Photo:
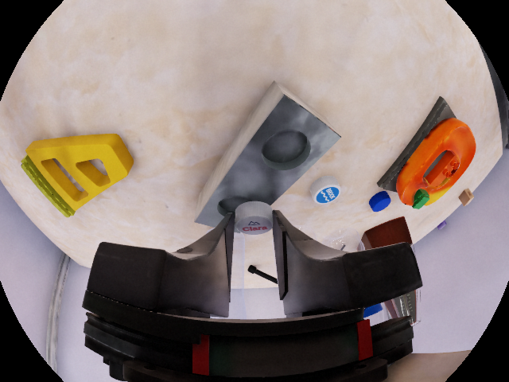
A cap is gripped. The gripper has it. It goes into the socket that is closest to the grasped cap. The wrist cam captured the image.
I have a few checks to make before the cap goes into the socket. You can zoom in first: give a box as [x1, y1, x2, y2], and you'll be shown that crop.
[180, 160, 300, 280]
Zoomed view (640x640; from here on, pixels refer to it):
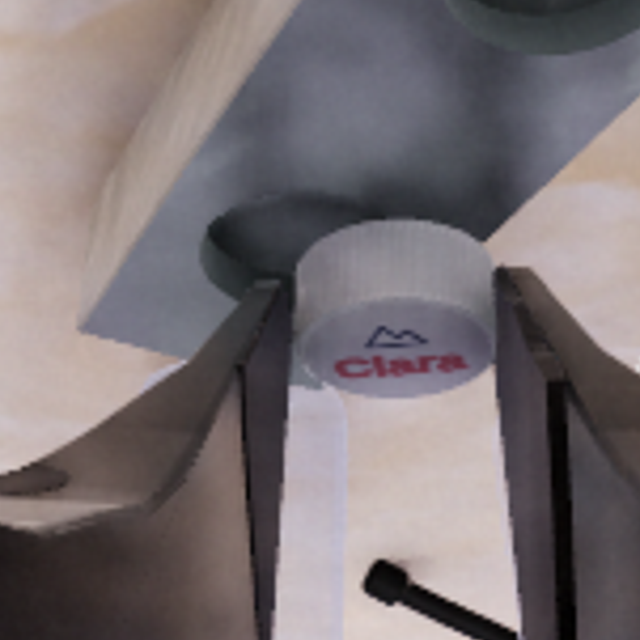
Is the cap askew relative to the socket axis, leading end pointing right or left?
Right
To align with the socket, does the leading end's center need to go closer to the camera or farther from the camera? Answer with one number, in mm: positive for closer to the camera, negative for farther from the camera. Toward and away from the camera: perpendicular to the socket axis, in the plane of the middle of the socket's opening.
2.2
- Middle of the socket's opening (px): (301, 257)
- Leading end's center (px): (396, 280)
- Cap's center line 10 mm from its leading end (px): (398, 337)
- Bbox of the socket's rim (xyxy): [200, 191, 403, 312]
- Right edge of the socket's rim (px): (403, 249)
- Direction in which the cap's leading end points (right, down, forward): [-0.02, -0.75, 0.66]
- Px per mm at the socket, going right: 6.5
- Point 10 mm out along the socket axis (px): (303, 311)
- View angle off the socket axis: 54°
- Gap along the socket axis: 4.1 mm
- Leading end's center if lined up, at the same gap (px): (302, 279)
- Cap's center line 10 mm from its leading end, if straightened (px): (402, 336)
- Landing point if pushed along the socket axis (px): (394, 259)
